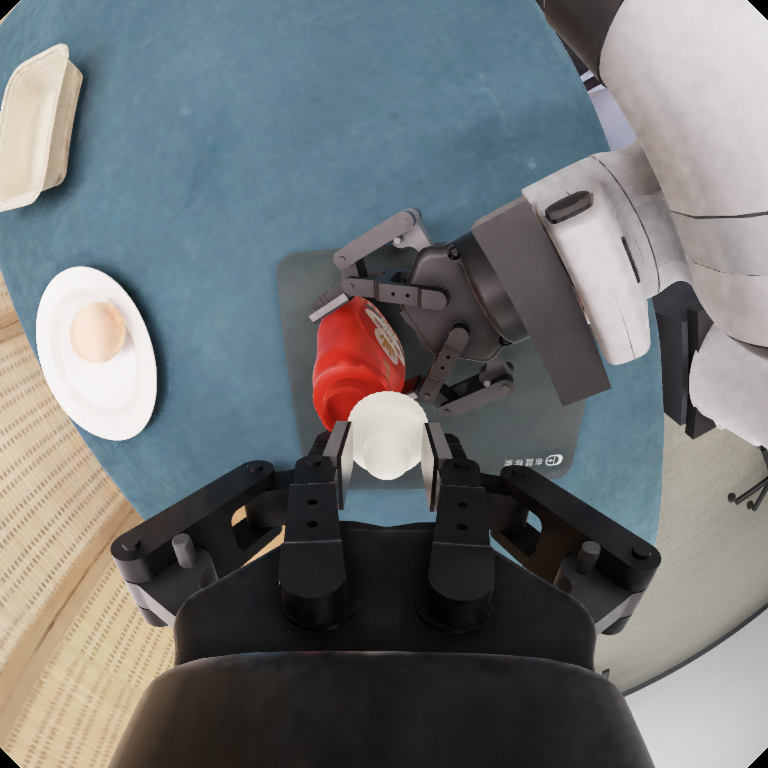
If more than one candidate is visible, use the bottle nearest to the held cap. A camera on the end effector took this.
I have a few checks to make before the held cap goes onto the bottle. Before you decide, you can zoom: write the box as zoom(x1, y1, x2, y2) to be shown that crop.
zoom(250, 280, 500, 530)
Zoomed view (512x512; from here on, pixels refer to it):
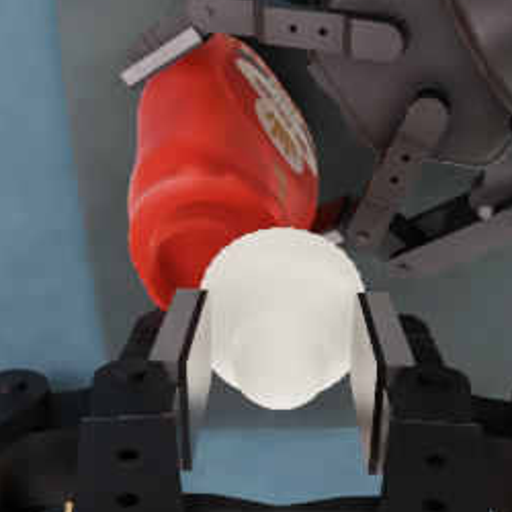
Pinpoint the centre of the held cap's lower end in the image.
(282, 302)
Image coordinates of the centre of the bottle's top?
(203, 275)
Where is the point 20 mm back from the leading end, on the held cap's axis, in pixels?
(281, 349)
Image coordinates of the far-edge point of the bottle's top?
(198, 328)
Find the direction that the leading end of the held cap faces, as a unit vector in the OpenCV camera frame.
[0.02, -0.39, 0.92]
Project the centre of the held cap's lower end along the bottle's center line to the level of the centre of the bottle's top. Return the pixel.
(282, 283)
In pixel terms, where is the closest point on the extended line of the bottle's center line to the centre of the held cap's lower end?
(198, 294)
